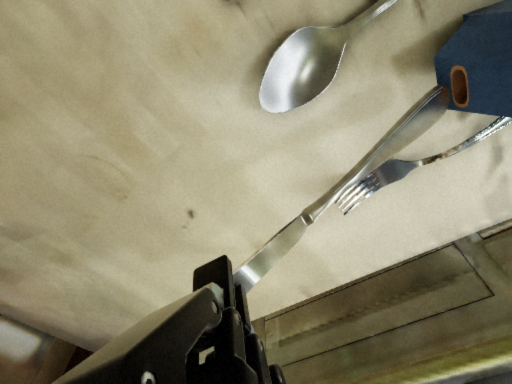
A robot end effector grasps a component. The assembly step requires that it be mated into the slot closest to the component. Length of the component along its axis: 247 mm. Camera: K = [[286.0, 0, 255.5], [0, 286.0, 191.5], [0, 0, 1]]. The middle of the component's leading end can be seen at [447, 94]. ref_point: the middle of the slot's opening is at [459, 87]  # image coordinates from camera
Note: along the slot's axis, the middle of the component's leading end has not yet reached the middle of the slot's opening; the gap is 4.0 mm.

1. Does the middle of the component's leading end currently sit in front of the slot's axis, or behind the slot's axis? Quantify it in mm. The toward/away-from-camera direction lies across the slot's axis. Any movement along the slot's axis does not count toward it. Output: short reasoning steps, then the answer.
Leading end at [447, 94], slot at [459, 87]
Gap along the axis ≈ 4.0 mm
Pushed straight in, it lands at [450, 89]
Its miss has a component of 6.4 px away from the viewer
Scale that way ≈ 1.35 px/mm
Offset = 6.4 / 1.35 = 4.7 mm
=> behind, 4.7 mm
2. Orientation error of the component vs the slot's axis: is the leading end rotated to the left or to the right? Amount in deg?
right, 7°
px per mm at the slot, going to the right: 1.8
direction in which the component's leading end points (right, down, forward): [0.75, -0.65, 0.11]
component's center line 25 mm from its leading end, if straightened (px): [422, 122]
